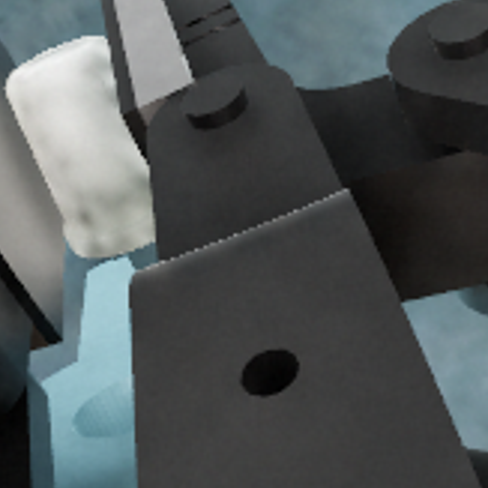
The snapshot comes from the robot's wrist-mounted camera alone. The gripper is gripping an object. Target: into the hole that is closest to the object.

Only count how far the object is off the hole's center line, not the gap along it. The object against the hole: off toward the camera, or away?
toward the camera
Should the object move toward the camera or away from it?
away
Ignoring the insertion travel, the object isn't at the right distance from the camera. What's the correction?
Move it farther from the camera.
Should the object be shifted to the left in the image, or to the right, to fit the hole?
It should be shifted to the left.
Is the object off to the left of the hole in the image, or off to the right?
It's off to the right.
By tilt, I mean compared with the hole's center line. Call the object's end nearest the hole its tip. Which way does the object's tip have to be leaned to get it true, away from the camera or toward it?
Toward
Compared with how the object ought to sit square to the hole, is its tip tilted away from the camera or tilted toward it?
Away from the camera
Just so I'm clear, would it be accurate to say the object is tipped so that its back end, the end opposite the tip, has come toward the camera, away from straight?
Yes
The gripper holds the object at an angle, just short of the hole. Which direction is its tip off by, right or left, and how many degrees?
Right, 2 degrees
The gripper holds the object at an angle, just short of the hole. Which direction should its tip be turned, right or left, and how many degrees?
Left, 2 degrees
